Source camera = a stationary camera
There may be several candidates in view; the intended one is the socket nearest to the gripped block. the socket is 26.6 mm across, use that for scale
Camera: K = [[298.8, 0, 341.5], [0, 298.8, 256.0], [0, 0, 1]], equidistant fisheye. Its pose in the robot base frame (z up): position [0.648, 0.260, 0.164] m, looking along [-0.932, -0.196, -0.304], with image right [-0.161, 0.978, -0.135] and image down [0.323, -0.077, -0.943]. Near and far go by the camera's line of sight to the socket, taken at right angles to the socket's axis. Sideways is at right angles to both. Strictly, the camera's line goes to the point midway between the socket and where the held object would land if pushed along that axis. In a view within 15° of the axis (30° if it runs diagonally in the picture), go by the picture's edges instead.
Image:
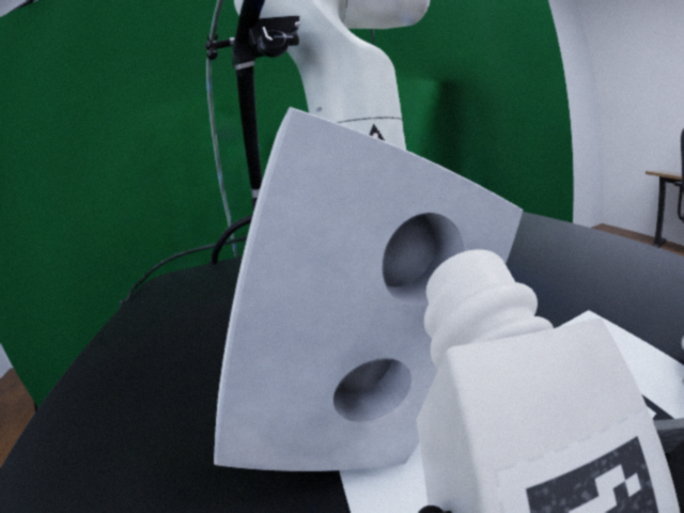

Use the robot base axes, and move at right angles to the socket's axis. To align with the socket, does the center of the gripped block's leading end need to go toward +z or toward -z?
+z
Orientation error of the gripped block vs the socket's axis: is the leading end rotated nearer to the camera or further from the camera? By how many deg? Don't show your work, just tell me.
Further, 0.6°
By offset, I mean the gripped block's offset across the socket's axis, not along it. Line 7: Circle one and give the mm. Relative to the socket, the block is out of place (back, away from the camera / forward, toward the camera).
Back, away from the camera, 1.7 mm
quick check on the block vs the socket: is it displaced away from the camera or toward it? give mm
away from the camera, 1.7 mm
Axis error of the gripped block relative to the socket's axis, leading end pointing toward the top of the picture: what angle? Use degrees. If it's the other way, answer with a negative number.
28.3
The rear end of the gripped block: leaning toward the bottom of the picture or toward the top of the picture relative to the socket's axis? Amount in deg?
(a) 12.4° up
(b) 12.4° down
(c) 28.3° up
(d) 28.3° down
d
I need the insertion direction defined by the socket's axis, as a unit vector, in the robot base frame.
[-0.90, -0.43, 0.00]
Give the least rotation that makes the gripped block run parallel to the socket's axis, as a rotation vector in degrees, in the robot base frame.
[10, -20, 17]
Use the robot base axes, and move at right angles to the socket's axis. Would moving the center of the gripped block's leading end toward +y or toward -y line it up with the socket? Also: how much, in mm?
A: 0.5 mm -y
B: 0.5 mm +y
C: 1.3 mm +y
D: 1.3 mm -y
D
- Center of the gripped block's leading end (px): (466, 281)
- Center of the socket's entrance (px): (426, 261)
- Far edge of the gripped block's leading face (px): (489, 294)
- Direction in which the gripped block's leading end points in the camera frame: [-0.03, -0.65, 0.76]
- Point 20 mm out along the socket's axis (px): (472, 286)
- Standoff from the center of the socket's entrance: 15.8 mm
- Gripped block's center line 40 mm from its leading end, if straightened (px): (615, 367)
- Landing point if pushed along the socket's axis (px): (430, 263)
